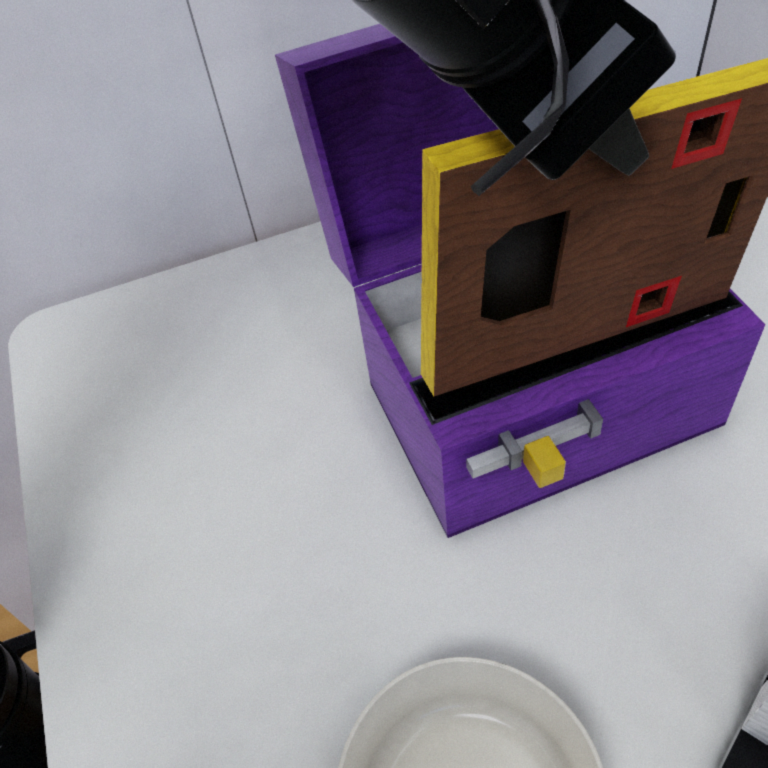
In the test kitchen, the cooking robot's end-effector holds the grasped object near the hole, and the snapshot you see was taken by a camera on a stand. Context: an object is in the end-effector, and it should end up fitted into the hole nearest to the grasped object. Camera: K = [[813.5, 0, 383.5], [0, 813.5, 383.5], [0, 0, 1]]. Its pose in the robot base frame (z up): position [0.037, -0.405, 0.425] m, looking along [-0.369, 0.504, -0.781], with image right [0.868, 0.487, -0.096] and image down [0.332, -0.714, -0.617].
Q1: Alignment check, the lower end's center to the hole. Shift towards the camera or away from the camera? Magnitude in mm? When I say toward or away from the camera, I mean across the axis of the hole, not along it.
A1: Away, 5.4 mm
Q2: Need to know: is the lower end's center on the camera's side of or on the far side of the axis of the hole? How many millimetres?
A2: Camera's side, 5.4 mm
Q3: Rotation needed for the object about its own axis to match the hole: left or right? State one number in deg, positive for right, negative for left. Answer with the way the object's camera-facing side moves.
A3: -1
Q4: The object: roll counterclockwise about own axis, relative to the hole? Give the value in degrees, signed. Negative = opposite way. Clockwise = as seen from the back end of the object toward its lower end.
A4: +1
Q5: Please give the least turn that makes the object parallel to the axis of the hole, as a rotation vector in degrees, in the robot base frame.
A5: [3, -3, 0]
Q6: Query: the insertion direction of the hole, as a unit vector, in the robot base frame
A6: [0.00, 0.00, -1.00]
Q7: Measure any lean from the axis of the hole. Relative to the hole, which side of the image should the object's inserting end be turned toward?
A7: Right
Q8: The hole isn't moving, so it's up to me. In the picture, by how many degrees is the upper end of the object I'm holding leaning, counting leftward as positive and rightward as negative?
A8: -3°
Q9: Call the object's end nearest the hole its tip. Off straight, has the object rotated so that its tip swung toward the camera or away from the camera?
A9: Toward the camera
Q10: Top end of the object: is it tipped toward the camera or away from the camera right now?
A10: away
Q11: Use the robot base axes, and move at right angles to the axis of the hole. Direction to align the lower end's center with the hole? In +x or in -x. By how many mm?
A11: -x, 1.3 mm
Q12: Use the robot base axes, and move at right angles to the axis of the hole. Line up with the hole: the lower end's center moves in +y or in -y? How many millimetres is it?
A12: +y, 5.2 mm
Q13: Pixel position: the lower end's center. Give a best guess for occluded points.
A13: x=578, y=334
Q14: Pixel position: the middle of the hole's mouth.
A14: x=577, y=343
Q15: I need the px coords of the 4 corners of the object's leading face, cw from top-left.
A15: x=420, y=374, x=708, y=279, x=726, y=298, x=433, y=397
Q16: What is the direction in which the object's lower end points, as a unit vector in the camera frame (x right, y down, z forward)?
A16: [0.03, 0.64, 0.77]
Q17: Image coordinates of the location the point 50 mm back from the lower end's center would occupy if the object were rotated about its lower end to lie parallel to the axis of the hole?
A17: x=588, y=263
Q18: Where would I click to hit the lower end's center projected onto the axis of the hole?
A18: x=579, y=327
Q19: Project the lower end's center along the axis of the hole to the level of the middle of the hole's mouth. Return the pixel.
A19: x=576, y=350
